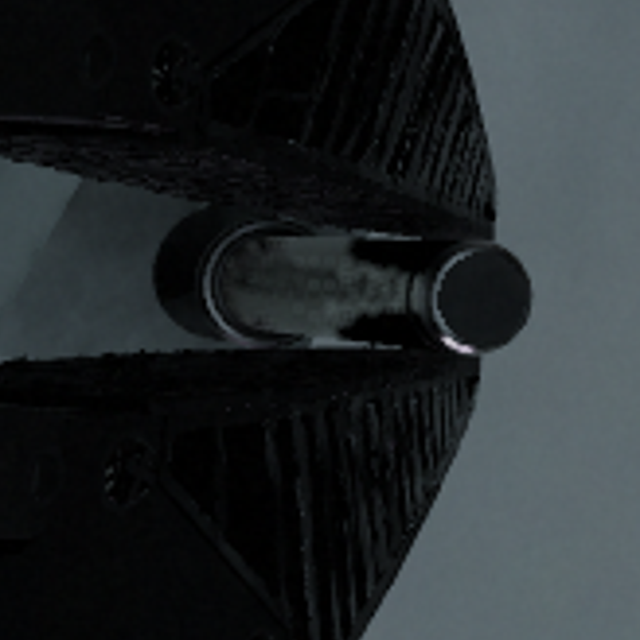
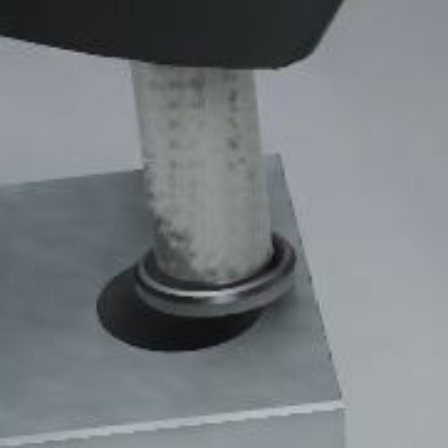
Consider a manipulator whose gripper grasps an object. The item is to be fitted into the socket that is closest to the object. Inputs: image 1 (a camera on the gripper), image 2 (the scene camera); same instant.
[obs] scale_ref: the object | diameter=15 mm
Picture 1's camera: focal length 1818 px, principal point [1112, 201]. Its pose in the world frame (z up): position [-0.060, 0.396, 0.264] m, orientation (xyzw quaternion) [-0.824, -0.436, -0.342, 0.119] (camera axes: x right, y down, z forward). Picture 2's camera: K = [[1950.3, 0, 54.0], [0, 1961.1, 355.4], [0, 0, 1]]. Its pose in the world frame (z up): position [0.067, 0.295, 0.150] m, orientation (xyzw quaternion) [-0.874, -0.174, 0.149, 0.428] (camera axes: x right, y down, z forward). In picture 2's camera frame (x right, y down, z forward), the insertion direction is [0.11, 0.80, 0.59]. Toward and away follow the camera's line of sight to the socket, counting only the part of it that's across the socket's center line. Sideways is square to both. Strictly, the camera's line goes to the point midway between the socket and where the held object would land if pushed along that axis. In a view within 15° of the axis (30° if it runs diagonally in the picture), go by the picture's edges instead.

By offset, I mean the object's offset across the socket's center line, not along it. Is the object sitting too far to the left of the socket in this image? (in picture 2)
No
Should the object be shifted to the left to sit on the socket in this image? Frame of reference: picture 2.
Yes
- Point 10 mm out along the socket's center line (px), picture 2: [172, 210]
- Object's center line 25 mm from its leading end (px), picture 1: [347, 288]
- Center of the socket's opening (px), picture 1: [229, 271]
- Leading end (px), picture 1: [264, 283]
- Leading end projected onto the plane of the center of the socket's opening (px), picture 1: [259, 281]
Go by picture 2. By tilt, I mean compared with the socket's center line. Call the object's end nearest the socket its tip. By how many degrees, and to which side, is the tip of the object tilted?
1.9° to the right
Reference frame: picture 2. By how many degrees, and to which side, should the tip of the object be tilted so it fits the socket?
1.9° to the left
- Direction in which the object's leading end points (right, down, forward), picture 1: [-0.69, 0.01, 0.73]
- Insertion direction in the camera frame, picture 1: [-0.67, -0.10, 0.74]
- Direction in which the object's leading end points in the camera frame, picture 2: [0.14, 0.86, 0.50]
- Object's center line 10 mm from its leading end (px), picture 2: [205, 181]
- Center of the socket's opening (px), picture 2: [181, 301]
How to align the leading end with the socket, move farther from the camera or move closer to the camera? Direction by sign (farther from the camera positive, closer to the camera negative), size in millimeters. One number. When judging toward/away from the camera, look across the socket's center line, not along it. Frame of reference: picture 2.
-0.5
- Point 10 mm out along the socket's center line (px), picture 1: [257, 283]
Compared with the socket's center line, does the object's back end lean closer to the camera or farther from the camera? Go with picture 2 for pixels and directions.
Farther
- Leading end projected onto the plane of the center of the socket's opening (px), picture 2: [217, 295]
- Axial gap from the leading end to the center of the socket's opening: 1.8 mm
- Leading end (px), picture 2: [216, 279]
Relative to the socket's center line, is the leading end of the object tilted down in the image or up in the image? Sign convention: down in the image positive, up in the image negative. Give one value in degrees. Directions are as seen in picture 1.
6.2
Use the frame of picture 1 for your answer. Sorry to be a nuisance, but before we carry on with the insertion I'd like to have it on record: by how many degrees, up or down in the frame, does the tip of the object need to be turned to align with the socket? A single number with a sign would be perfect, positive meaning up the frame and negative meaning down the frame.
+6.2°
